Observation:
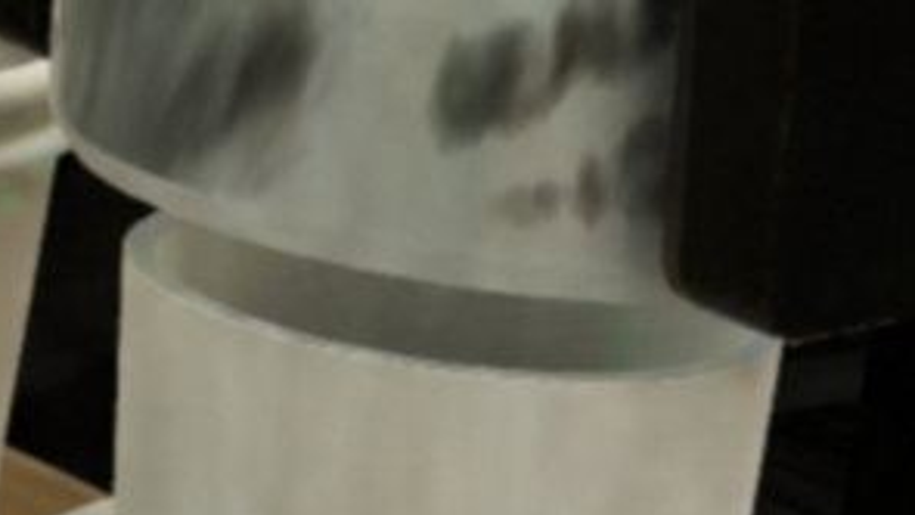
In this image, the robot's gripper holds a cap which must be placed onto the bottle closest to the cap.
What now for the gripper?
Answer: It's lined up and straight, so push it straight on.
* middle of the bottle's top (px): (457, 279)
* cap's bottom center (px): (468, 192)
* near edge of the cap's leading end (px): (457, 295)
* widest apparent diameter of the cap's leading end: 833 px
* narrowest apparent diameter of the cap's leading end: 188 px
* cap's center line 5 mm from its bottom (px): (481, 85)
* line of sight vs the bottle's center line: 75.5°
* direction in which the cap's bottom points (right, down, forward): [-0.17, 0.89, 0.42]
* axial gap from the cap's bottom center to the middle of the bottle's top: 4.1 mm
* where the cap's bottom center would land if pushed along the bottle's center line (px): (459, 278)
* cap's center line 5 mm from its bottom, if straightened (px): (480, 85)
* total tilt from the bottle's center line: 0.6°
